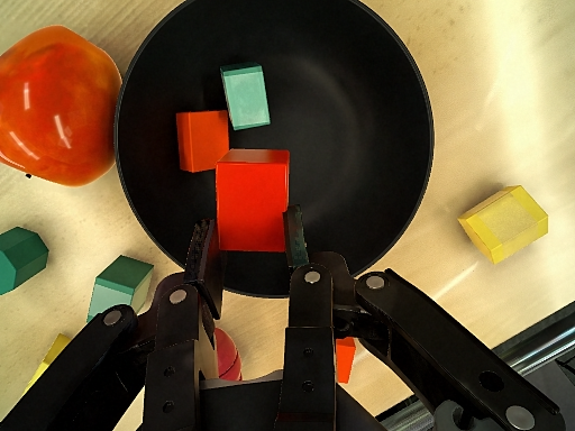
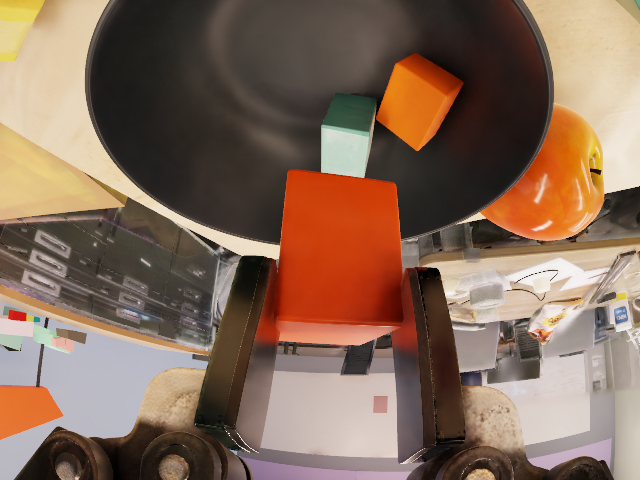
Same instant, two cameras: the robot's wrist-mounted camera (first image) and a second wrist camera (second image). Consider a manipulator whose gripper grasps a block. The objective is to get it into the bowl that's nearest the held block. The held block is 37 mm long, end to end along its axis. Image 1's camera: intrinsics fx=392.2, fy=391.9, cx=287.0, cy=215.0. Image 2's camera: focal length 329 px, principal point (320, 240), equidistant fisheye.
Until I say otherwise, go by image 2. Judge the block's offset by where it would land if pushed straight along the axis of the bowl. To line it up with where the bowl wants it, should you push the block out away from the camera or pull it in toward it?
Push out
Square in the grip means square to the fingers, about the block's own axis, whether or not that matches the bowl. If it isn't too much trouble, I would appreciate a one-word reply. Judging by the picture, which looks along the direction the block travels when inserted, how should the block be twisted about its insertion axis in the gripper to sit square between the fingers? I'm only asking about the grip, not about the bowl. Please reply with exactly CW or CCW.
CCW
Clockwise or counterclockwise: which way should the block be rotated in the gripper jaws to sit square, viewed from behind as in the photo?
Counterclockwise
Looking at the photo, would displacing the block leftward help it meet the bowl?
Yes
